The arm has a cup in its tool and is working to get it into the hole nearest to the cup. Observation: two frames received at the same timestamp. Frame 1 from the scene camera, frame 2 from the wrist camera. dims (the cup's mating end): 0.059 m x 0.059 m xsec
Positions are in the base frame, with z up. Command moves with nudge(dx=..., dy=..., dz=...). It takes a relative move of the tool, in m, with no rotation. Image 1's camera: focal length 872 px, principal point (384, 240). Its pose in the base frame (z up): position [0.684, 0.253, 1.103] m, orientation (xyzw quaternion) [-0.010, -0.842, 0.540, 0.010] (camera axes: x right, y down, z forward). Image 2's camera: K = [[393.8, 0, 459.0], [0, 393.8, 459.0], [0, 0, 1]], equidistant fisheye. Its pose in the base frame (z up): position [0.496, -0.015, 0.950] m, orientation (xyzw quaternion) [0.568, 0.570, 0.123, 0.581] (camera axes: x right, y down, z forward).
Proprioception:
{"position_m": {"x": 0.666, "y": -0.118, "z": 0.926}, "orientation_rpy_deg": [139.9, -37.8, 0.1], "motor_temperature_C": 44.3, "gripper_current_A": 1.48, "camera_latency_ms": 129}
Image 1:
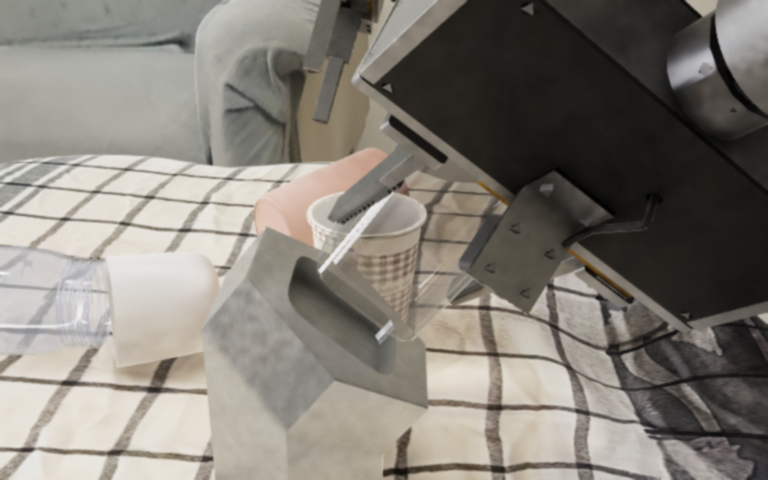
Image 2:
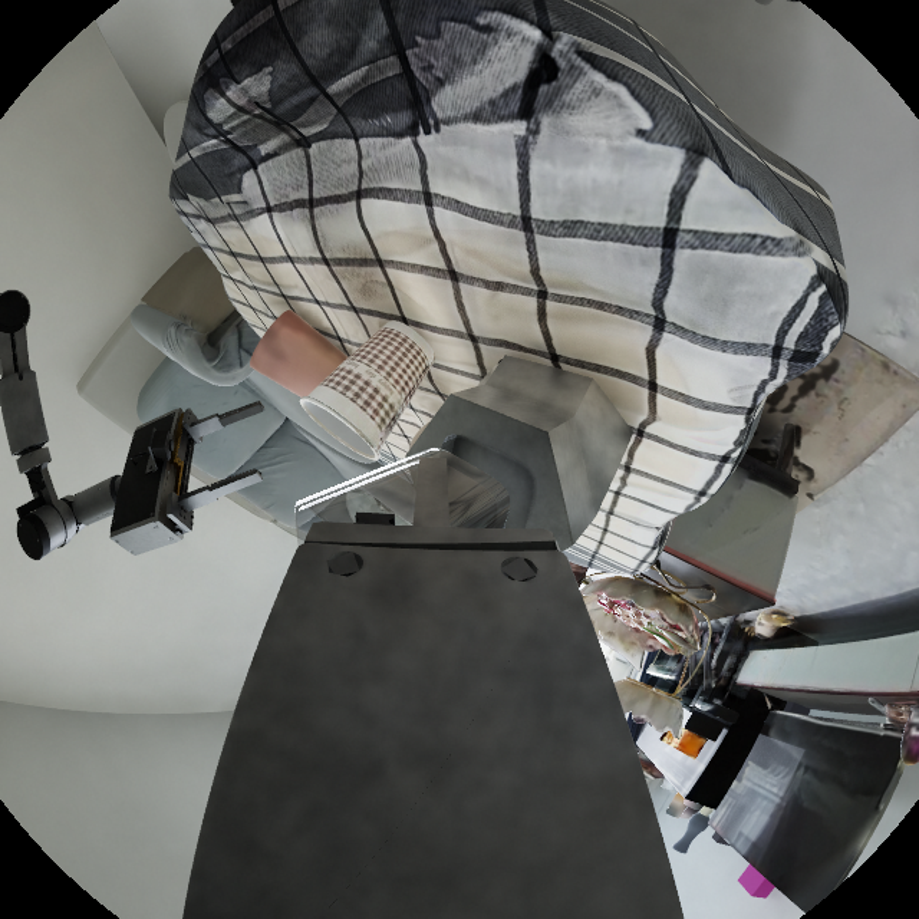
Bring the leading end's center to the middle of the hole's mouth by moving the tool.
nudge(dx=0.010, dy=0.001, dz=-0.012)

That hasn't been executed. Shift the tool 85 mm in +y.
nudge(dx=0.000, dy=0.085, dz=0.000)
